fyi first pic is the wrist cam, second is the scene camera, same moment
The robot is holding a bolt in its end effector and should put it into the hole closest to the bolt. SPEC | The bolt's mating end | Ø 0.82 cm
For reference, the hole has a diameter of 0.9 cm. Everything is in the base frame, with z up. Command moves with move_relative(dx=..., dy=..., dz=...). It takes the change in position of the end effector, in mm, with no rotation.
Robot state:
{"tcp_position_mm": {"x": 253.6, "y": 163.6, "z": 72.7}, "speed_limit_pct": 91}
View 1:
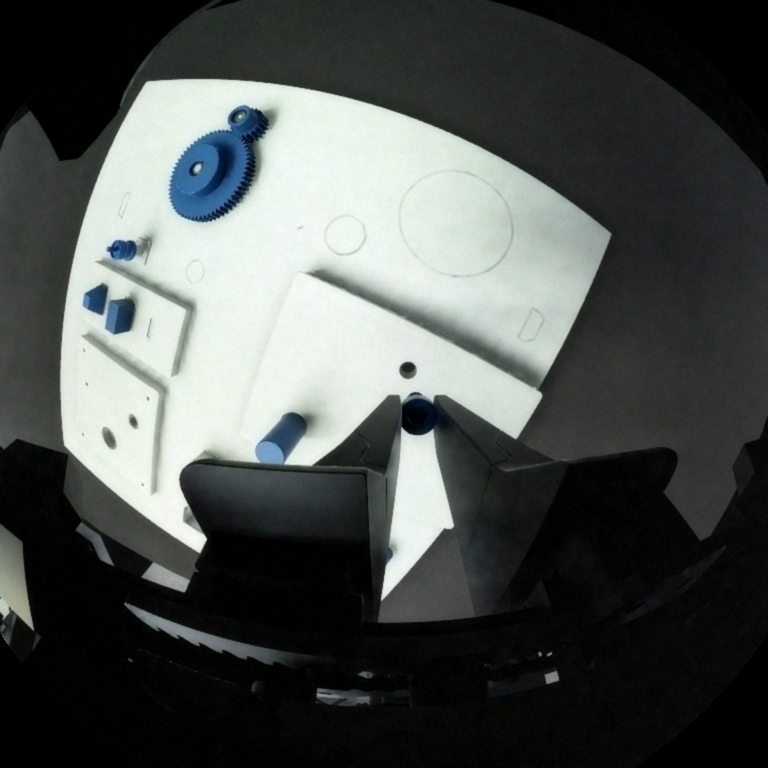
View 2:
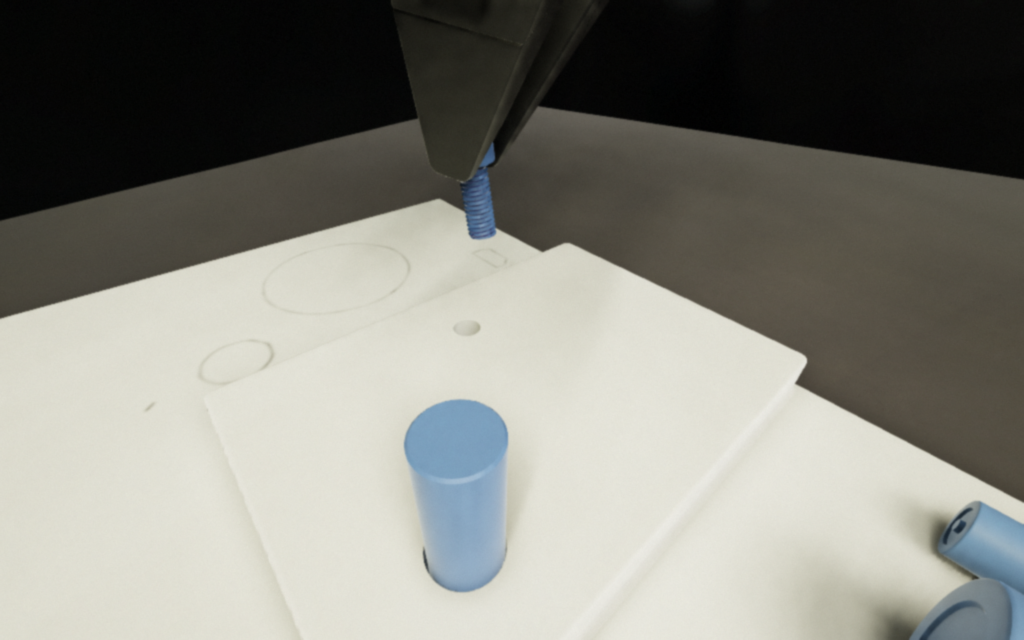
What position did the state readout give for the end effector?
{"x": 253.6, "y": 163.6, "z": 72.7}
